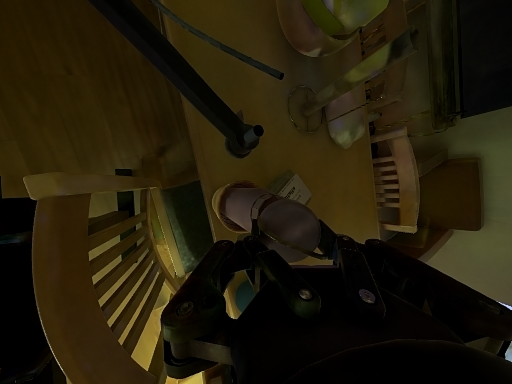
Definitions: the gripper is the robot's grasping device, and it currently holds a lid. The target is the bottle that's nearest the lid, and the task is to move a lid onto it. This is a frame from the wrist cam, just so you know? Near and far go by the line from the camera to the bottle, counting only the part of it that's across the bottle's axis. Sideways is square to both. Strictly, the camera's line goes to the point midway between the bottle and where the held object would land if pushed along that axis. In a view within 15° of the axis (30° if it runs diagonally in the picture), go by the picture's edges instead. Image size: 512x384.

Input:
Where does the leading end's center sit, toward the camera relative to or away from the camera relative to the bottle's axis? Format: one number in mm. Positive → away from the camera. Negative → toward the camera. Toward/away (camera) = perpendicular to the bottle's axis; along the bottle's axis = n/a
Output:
-7.0
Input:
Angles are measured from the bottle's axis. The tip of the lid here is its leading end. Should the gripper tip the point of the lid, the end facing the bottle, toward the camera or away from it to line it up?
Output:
Toward the camera
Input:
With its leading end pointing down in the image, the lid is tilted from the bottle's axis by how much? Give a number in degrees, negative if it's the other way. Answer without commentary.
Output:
-14
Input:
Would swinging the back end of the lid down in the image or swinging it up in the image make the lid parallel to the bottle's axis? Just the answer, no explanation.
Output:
up
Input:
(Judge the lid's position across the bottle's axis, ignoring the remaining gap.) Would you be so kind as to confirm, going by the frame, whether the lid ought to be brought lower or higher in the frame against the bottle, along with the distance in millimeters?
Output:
Higher, 8.8 mm
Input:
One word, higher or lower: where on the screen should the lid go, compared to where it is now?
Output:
higher
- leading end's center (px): (285, 227)
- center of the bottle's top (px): (275, 215)
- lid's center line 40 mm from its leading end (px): (296, 245)
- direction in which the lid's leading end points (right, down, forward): [-0.02, -0.14, 0.99]
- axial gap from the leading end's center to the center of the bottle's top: 34.2 mm
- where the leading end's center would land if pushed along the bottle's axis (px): (269, 220)
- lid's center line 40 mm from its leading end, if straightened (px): (315, 238)
